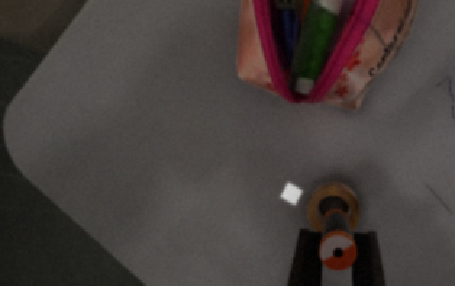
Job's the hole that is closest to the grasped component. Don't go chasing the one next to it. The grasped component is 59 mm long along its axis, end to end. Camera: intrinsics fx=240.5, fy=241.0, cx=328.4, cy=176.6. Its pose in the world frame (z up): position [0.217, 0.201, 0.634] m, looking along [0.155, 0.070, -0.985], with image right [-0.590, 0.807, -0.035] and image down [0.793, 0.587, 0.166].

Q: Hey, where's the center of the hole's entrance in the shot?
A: (333, 212)
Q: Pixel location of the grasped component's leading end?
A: (335, 221)
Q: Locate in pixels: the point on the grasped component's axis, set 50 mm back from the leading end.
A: (337, 246)
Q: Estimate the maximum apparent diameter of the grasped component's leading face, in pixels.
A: 25 px
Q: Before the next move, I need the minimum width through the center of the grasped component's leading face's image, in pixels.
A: 24 px
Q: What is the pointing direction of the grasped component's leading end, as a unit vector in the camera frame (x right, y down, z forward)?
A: [0.01, -0.07, 1.00]
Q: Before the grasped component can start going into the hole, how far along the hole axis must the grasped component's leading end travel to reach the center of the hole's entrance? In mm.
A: Can't tell exactly at this size: probably 18 to 39 mm. A closer look would help.
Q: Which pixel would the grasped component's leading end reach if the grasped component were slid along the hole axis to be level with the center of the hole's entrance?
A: (336, 209)
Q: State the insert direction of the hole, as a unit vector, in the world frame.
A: [0.00, 0.00, -1.00]
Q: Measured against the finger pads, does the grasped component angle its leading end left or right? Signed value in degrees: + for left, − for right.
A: 2
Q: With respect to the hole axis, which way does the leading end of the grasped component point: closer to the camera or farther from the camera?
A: farther
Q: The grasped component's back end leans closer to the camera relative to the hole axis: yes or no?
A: yes
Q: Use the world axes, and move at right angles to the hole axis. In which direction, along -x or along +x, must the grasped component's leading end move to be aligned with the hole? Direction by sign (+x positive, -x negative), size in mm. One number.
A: 3.3
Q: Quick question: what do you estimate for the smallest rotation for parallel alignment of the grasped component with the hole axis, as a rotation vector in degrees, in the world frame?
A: [-2, 5, 0]
